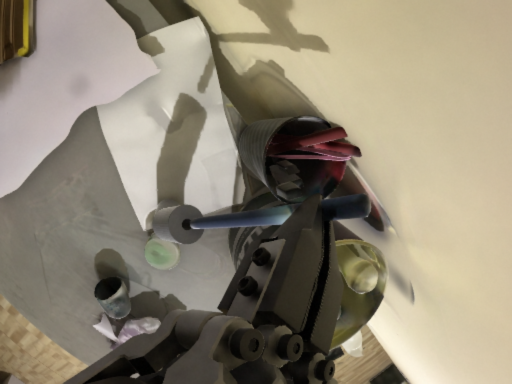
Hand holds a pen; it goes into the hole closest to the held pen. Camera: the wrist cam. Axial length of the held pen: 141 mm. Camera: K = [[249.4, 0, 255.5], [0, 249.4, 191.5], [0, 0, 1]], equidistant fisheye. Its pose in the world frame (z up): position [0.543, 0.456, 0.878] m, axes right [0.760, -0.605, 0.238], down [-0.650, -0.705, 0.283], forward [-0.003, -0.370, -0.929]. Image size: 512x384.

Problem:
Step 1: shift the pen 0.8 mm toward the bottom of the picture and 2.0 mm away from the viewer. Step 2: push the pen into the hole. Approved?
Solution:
No. That move goes the wrong way. Move the pen 0.8 mm toward the bottom of the picture and 2.0 mm toward the viewer. Then slide it straight in.
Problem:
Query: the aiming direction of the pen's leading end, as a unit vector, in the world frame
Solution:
[-0.57, -0.01, -0.82]
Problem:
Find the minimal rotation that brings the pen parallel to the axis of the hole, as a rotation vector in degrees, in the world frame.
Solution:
[1, -2, 0]
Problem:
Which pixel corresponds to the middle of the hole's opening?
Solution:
[187, 224]
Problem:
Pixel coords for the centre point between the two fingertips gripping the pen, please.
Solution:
[320, 196]
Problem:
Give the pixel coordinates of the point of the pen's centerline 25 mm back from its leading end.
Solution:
[208, 222]
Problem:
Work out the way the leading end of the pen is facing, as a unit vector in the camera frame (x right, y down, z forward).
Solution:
[-0.62, 0.14, 0.77]
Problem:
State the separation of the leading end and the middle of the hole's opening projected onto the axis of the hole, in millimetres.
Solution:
10.3
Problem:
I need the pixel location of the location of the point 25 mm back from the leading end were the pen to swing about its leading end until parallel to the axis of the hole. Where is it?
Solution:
[208, 223]
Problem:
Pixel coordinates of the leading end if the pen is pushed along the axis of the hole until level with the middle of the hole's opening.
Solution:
[189, 223]
